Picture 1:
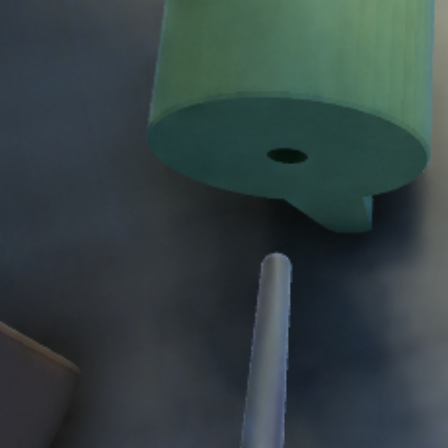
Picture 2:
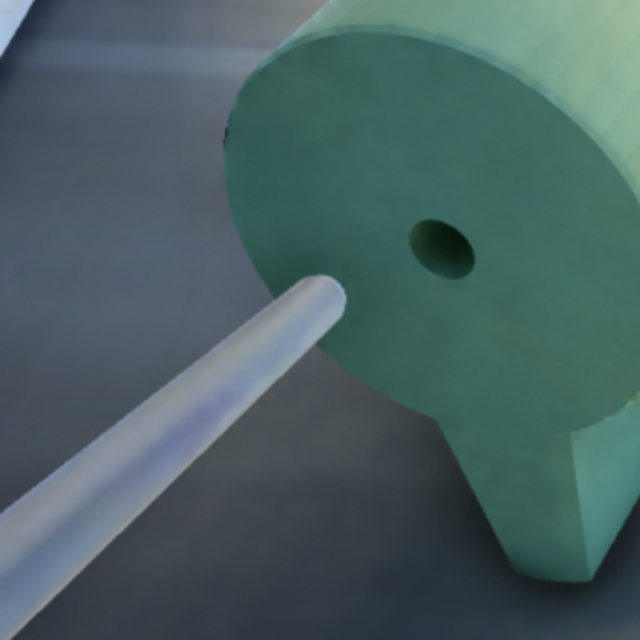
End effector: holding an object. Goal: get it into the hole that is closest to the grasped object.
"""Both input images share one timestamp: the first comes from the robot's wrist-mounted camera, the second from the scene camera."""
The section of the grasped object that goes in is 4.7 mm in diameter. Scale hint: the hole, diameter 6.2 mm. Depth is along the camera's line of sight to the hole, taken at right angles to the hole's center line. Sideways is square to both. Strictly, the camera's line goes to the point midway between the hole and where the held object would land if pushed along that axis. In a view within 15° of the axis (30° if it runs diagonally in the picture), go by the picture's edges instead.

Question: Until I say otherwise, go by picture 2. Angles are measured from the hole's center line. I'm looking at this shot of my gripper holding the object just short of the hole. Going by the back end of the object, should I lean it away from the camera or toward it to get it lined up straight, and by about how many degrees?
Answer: Away from the camera, 9°
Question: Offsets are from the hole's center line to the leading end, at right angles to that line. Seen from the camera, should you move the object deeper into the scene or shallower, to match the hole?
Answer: Deeper
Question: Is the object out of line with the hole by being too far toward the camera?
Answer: Yes
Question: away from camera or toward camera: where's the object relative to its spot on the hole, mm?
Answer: toward camera, 8.0 mm
